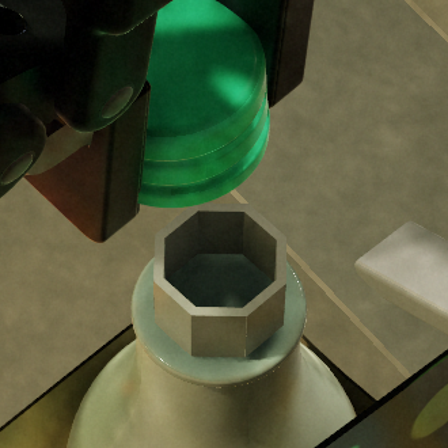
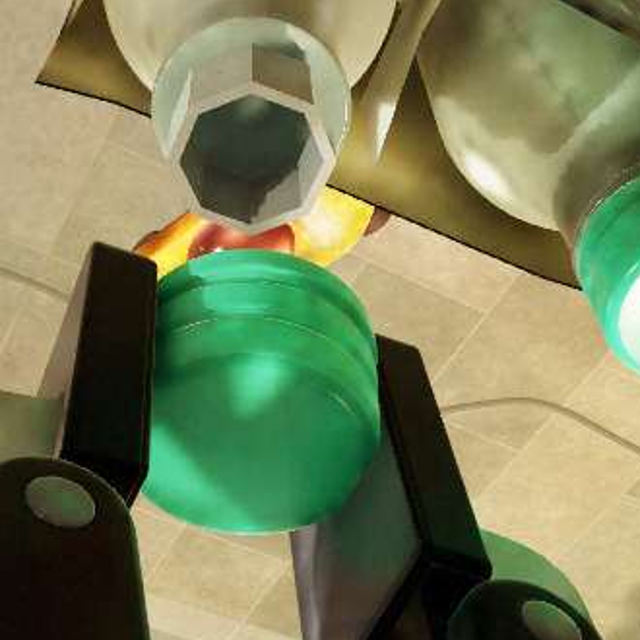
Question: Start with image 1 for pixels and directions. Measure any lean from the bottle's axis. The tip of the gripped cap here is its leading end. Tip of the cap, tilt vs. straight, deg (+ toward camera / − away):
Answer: 4°
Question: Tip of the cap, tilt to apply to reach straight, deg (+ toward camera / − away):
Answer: -4°
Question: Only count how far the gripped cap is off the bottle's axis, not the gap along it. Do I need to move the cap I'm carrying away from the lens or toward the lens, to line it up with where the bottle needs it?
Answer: I need to move it toward the lens.
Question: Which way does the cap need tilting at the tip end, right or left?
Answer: Left
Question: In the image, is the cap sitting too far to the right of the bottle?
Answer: No
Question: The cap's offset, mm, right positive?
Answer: -6.4 mm
